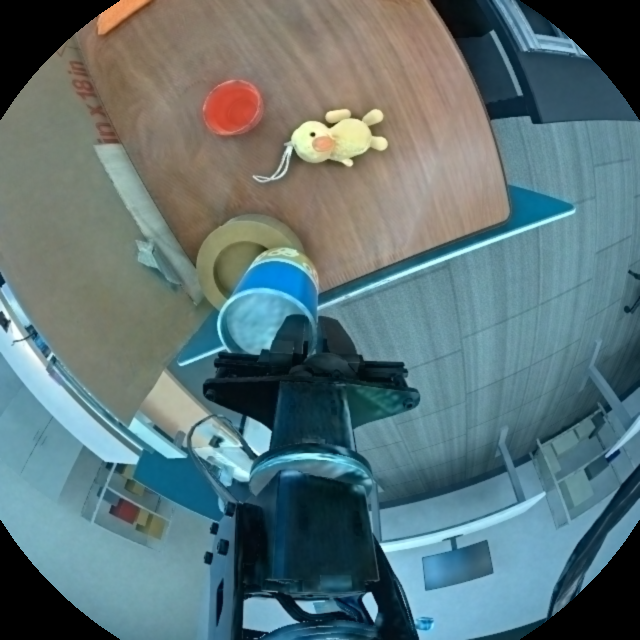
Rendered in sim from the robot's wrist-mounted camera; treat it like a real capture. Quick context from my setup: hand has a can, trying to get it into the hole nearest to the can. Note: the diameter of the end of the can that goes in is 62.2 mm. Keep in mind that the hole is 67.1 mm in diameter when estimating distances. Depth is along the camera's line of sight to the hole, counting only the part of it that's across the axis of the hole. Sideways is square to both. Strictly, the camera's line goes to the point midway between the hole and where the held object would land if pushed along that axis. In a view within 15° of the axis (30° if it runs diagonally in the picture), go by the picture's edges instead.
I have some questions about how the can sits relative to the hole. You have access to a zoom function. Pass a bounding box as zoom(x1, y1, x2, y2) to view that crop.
zoom(130, 190, 400, 460)
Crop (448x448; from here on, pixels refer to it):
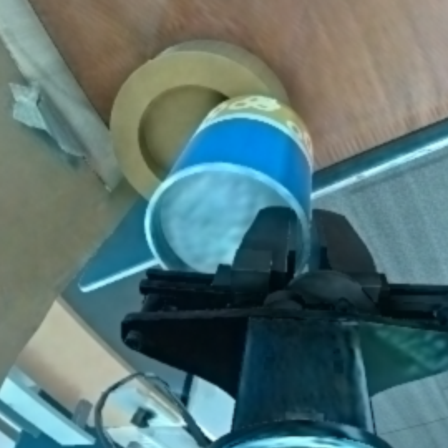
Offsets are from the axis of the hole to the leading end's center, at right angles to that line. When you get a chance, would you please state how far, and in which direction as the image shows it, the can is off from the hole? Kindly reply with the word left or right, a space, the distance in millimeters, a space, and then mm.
right 30 mm
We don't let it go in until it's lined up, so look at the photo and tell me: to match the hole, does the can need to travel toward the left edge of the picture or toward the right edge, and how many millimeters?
Toward the left edge, 30 mm
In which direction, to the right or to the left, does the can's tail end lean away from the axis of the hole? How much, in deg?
0 degrees
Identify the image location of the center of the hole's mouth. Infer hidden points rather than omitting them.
(194, 143)
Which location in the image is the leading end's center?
(254, 151)
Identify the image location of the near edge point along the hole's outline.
(218, 91)
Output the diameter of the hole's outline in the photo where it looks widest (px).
121
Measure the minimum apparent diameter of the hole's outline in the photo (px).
107
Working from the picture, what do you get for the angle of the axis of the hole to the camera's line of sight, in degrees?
30
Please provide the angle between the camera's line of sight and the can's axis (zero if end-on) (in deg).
27
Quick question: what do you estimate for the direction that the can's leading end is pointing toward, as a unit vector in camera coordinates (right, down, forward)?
[0.02, -0.56, 0.83]
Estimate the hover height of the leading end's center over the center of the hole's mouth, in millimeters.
3
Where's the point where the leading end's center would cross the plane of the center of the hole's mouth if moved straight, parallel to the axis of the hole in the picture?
(254, 148)
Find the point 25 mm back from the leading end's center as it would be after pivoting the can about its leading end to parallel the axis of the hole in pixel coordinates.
(246, 173)
